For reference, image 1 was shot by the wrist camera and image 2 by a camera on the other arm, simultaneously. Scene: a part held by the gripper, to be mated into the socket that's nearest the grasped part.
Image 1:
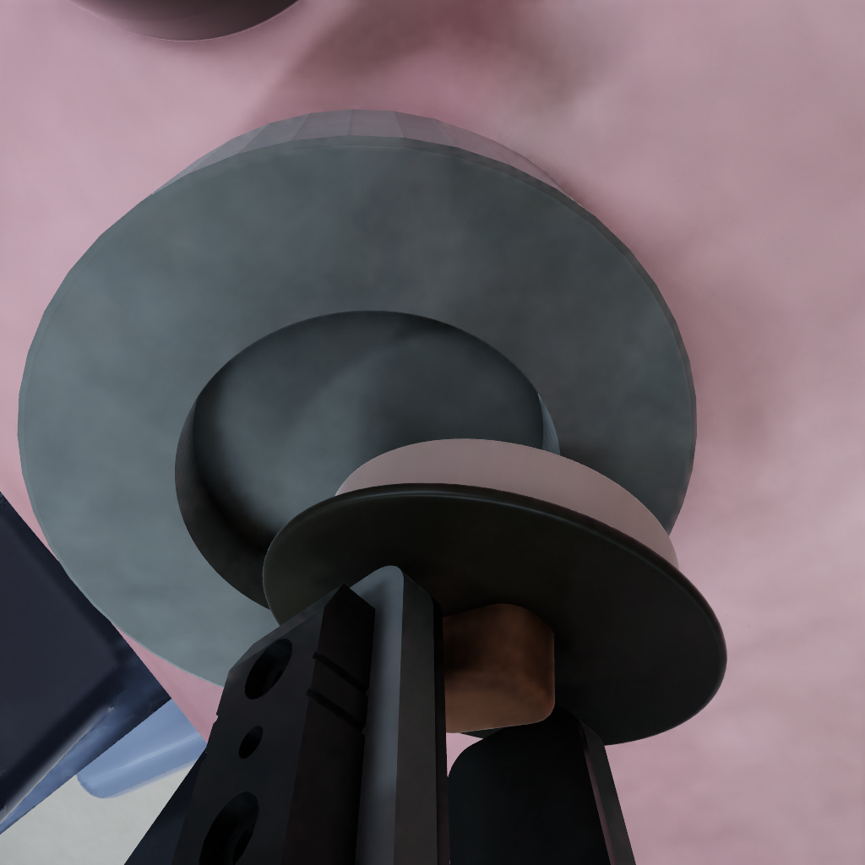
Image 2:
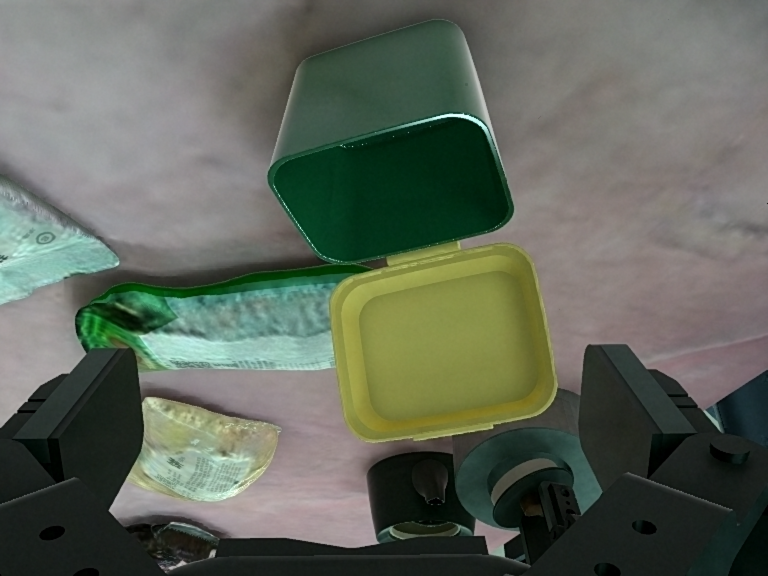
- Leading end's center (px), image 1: (495, 560)
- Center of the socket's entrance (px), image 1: (373, 492)
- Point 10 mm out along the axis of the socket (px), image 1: (373, 531)
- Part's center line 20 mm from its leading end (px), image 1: (469, 691)
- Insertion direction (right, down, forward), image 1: [-0.08, -0.50, 0.86]
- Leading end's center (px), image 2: (523, 483)
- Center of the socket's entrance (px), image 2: (530, 482)
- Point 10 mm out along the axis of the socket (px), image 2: (532, 493)
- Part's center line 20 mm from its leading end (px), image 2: (538, 506)
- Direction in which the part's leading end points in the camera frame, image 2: [-0.36, -0.60, 0.72]
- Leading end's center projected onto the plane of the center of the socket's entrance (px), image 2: (521, 466)
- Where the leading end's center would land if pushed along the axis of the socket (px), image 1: (480, 499)
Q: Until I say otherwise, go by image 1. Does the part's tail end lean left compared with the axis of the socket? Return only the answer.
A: Yes
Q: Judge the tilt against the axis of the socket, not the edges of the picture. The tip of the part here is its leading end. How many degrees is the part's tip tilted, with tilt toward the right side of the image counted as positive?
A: 19°
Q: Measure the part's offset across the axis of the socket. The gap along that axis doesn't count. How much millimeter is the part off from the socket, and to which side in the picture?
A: 17 mm to the right
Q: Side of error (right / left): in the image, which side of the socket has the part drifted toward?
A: Right
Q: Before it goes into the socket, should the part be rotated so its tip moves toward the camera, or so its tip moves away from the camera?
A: It should be rotated so its tip moves away from the camera.
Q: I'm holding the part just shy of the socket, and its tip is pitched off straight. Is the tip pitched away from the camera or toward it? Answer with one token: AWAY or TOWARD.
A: TOWARD
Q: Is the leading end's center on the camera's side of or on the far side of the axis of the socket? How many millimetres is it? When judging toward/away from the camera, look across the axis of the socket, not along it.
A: Far side, 4 mm
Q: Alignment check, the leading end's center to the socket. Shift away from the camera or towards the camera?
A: Towards
